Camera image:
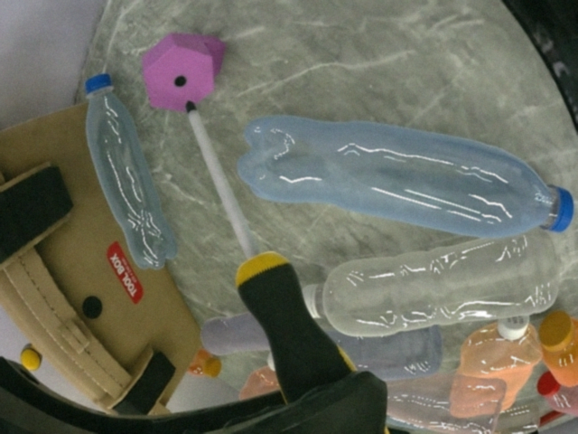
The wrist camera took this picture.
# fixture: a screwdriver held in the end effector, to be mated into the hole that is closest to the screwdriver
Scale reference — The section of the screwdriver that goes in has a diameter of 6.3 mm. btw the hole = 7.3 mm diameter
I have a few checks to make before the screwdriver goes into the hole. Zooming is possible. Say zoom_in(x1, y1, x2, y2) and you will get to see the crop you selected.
zoom_in(130, 60, 230, 160)
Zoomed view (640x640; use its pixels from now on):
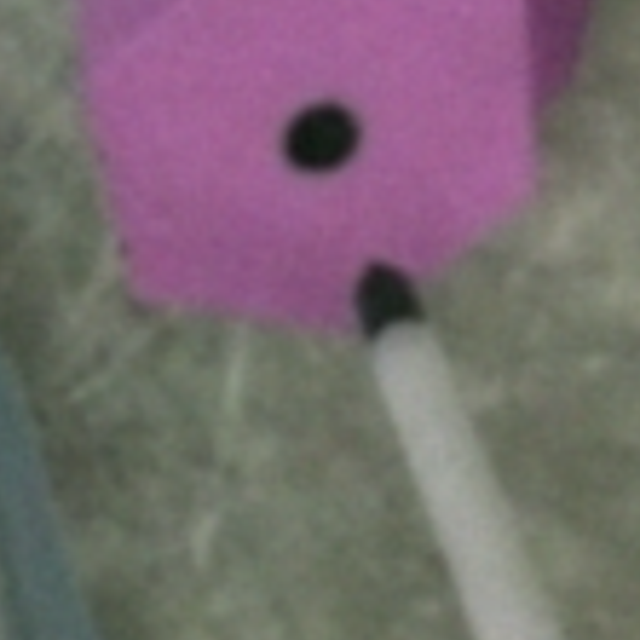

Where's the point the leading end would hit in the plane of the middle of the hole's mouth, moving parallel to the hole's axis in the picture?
(331, 152)

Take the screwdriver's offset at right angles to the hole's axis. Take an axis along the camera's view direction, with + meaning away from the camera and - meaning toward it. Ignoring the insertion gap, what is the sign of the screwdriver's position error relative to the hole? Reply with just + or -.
+

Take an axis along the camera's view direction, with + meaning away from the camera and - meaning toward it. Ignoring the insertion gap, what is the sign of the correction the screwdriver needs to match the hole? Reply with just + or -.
-

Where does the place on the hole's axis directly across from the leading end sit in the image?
(362, 253)

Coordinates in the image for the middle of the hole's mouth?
(321, 138)

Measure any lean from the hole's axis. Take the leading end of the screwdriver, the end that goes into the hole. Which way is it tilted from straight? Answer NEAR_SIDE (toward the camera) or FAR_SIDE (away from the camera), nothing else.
NEAR_SIDE

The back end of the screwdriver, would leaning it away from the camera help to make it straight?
No

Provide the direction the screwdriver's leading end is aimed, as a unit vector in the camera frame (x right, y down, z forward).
[-0.45, -0.82, 0.35]

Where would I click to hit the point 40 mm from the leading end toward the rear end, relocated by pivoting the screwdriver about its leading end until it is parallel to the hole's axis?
(477, 543)

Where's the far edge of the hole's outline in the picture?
(332, 167)
